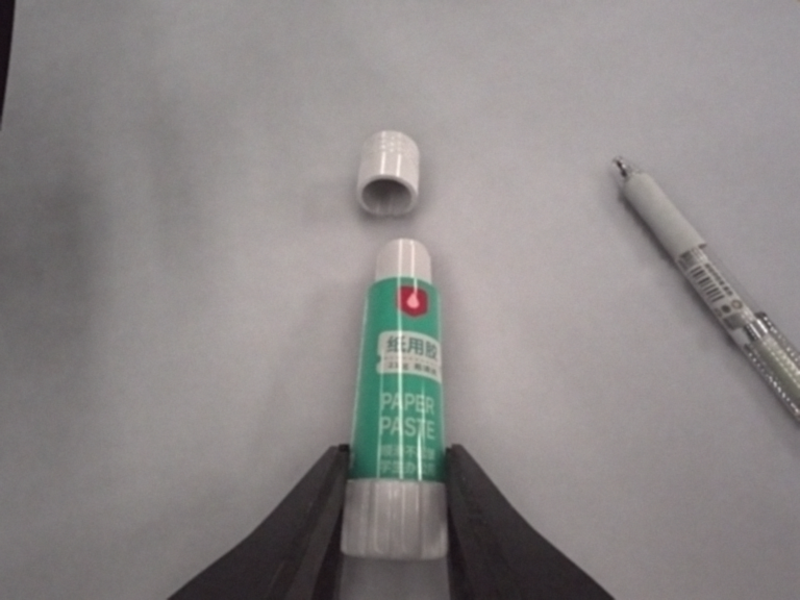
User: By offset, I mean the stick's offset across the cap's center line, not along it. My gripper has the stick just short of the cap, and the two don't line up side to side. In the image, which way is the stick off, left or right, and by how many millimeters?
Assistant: Right, 8.5 mm

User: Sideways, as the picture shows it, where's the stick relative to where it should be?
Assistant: Too far right

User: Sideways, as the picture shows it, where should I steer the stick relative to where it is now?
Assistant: Further left

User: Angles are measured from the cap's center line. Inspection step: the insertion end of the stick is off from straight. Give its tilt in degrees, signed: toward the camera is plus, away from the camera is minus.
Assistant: -6°

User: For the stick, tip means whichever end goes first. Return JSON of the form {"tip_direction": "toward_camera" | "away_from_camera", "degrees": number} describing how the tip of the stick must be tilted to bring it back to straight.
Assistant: {"tip_direction": "toward_camera", "degrees": 6}

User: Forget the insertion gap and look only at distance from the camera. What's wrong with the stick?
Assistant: Too close to the camera.

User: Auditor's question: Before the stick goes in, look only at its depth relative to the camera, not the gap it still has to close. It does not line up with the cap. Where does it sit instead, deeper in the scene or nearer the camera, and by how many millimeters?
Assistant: Nearer the camera, 2.6 mm
